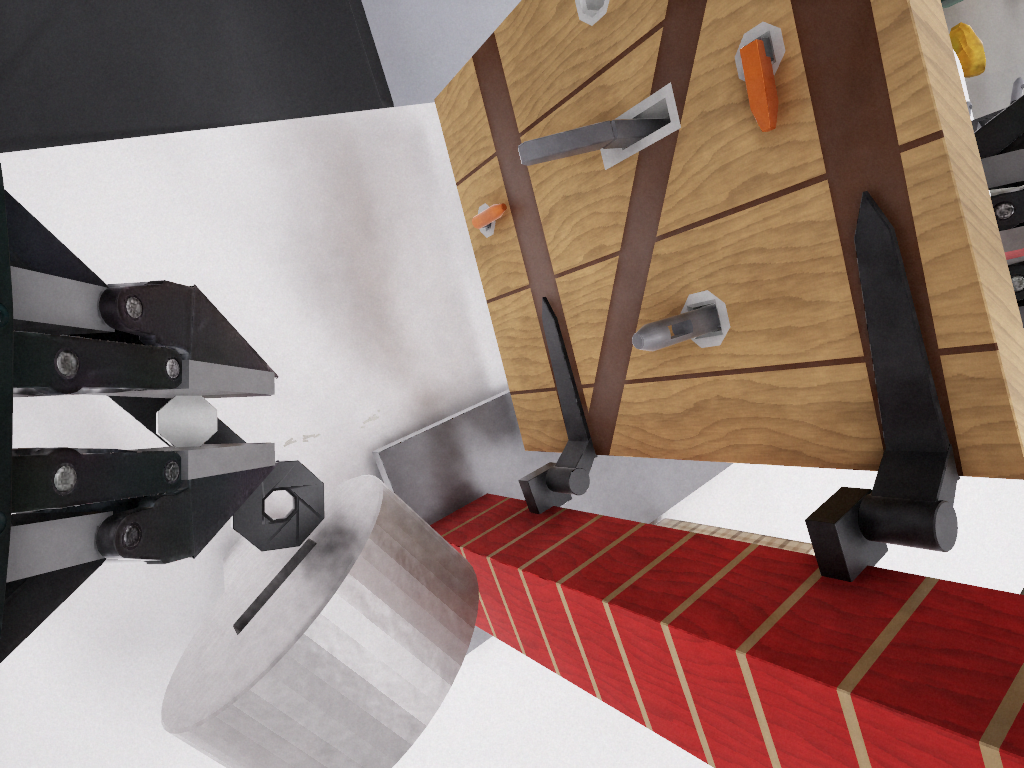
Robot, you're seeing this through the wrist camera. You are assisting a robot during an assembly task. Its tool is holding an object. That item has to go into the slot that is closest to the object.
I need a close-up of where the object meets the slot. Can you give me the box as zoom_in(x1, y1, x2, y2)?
zoom_in(50, 370, 440, 760)
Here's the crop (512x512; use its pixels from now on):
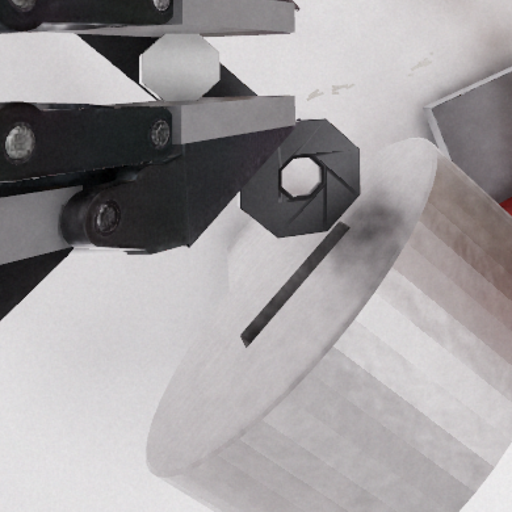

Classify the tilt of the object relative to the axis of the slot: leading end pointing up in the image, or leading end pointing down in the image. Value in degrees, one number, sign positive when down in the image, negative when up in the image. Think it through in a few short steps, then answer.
Leading end at [341, 211]
50 mm back along its center line: [170, 66]
If it were straight, that would be at [169, 67]
The difference has a component of 1.8 px up in the image
At about 5.07 px/mm, that's 1.8 / 5.07 = 0.4 mm
Its back end leans asin(0.4 / 50) = 0° that way
=> 0

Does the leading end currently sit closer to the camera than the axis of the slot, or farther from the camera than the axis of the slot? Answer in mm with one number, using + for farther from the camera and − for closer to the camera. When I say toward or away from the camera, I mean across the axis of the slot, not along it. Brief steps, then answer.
Leading end at [341, 211], slot at [295, 280]
Gap along the axis ≈ 2.1 mm
Pushed straight in, it lands at [348, 216]
Its miss has a component of 2.1 px farther from the camera
Scale that way ≈ 1.24 px/mm
Offset = 2.1 / 1.24 = 1.7 mm
=> 1.7

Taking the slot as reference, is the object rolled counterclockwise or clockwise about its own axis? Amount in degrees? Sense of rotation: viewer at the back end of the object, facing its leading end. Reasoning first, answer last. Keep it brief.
Across its leading end, its midline runs from [320, 235] to [362, 188]
Matched to the slot, that would run from [320, 235] to [362, 188]
So it's rolled about 0°
=> 0°

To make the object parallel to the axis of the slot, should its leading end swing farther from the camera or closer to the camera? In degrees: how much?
0°

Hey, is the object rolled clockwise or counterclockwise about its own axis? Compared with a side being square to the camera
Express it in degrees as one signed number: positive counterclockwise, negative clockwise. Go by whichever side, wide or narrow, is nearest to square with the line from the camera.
3
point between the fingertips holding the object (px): [229, 66]
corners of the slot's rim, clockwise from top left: [339, 220], [350, 227], [246, 348], [239, 335]
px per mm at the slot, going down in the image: 5.0
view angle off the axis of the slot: 73°
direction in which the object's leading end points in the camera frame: [0.62, 0.71, 0.33]
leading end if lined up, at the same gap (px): [288, 275]
